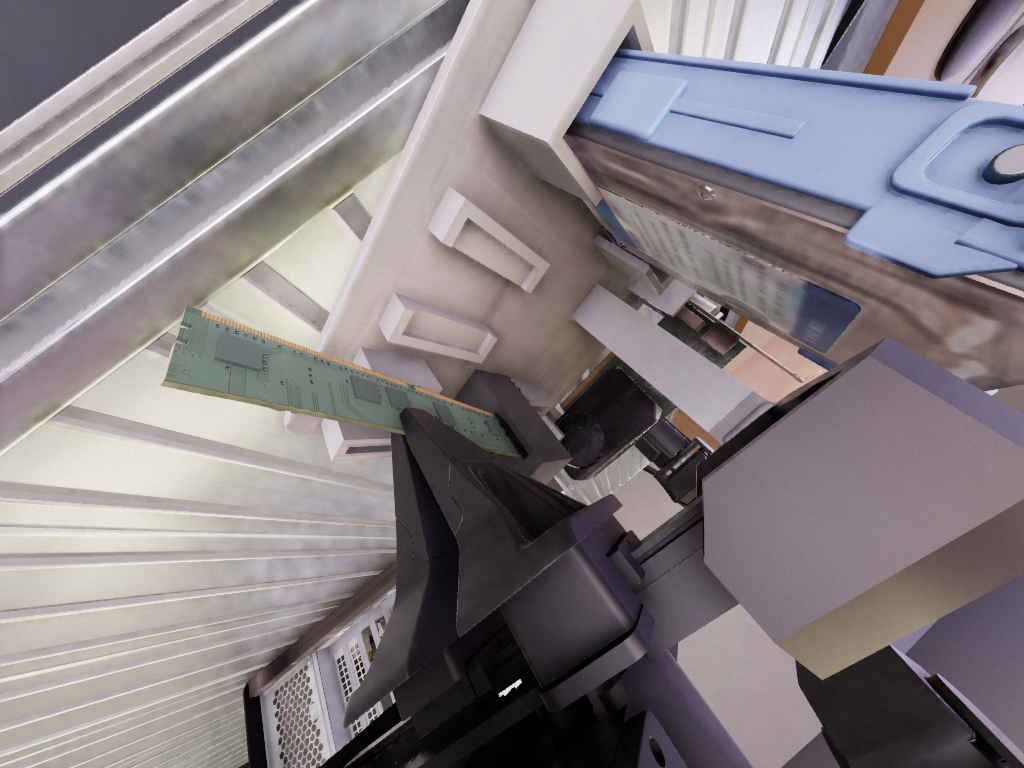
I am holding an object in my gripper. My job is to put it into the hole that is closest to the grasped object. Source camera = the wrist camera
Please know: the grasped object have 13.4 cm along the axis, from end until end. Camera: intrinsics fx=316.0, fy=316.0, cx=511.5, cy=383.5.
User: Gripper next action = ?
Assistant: Tilt the object's back end 10° down in the image and 3° away from the camera, pivoting on its leading end. Then guide it straight in.
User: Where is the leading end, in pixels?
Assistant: [506, 434]
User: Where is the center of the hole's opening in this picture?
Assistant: [509, 434]
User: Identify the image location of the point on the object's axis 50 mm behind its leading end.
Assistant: [440, 415]
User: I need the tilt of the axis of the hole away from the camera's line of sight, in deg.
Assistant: 38°
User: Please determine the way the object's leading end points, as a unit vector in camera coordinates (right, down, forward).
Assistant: [0.57, 0.29, 0.77]
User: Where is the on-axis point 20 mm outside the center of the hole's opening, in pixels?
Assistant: [485, 435]
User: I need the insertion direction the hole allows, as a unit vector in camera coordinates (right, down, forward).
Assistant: [0.61, 0.11, 0.78]
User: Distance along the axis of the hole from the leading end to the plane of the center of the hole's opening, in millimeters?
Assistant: 2 mm
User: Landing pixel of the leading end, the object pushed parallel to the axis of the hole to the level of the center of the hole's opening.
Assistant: [509, 434]
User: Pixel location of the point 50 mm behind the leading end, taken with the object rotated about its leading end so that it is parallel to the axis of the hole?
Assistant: [435, 436]
